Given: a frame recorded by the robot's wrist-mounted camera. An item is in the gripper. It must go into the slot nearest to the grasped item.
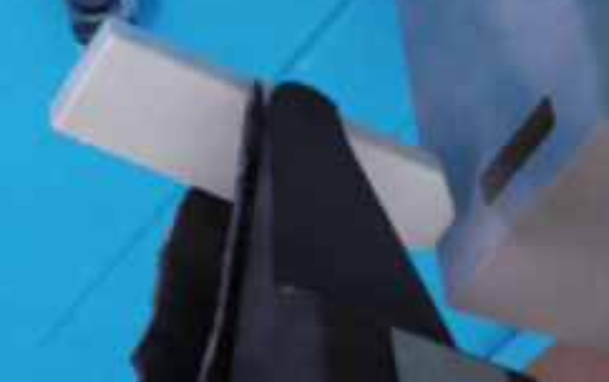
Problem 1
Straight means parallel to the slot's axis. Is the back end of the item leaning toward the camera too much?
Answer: Yes

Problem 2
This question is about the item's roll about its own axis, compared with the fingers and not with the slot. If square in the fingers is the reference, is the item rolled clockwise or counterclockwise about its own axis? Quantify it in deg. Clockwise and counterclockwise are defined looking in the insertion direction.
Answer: Counterclockwise, 11.7°

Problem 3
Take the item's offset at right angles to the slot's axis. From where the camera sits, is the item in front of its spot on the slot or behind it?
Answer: behind

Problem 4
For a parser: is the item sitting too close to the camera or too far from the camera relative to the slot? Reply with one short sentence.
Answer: It is too far from the camera.

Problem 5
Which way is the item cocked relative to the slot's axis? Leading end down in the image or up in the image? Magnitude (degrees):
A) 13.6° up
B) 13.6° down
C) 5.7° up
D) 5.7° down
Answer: D

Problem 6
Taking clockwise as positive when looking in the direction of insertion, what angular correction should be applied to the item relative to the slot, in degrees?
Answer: 12.1°

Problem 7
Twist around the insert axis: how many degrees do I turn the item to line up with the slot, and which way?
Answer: 12.1°, clockwise
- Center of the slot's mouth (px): [516, 151]
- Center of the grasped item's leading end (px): [442, 221]
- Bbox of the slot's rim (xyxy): [479, 92, 556, 209]
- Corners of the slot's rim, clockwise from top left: [548, 92], [556, 125], [486, 209], [479, 176]
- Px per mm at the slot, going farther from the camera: 5.5
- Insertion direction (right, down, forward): [0.92, 0.28, 0.26]
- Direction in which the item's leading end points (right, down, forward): [0.87, 0.37, 0.33]
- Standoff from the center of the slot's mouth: 1 mm
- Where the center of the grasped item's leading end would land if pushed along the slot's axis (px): [457, 225]
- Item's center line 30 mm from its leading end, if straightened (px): [140, 133]
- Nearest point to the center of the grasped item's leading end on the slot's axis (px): [502, 147]
